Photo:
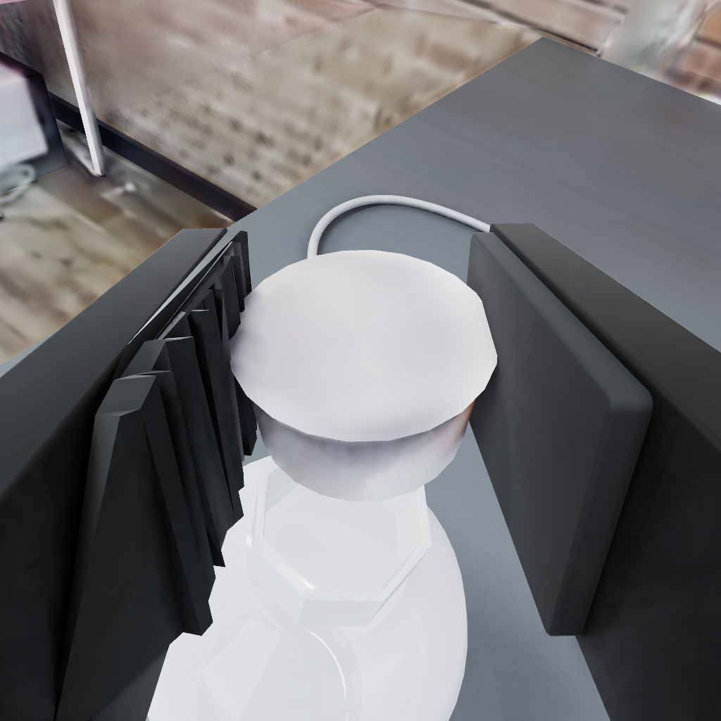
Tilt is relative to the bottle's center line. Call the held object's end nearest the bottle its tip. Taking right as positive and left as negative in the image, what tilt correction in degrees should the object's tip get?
-9.9°
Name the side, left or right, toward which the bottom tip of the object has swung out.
right
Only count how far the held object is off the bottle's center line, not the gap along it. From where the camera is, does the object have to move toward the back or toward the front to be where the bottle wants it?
front
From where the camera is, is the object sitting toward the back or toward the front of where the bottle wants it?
back
